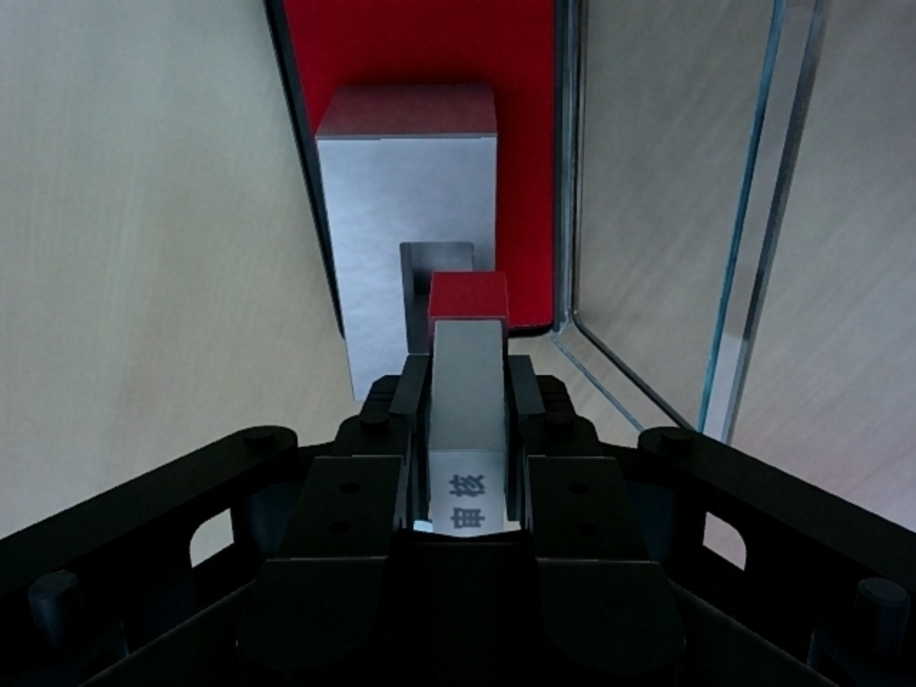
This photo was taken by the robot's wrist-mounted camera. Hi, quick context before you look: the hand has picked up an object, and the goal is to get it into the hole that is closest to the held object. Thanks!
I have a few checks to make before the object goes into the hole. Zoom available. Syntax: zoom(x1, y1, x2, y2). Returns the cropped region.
zoom(220, 140, 730, 650)
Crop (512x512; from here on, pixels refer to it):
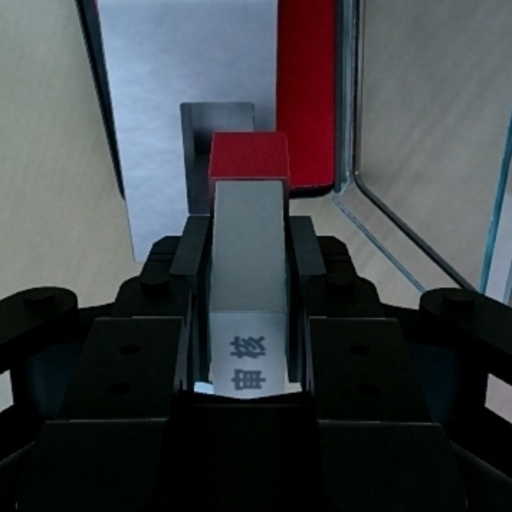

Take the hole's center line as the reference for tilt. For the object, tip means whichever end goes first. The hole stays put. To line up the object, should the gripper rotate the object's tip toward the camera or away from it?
Rotate the tip 4° toward the camera.

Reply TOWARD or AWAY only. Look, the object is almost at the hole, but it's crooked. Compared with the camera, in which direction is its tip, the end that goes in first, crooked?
AWAY

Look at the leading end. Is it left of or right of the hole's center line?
right

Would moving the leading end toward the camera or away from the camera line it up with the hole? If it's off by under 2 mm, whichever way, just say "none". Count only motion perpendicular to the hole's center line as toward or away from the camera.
none

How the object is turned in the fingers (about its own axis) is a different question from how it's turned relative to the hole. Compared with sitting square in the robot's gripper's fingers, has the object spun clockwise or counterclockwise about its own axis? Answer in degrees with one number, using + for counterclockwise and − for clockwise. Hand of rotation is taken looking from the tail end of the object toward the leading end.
0
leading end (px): (250, 193)
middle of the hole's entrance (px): (219, 161)
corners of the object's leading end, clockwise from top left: (212, 131), (286, 131), (283, 249), (217, 249)
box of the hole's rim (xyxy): [179, 101, 254, 215]
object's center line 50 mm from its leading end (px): (248, 326)
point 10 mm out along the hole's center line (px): (218, 182)
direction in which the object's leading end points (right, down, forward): [0.02, -0.55, 0.83]
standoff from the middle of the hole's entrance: 14 mm
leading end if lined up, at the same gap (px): (217, 192)
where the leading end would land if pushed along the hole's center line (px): (249, 163)
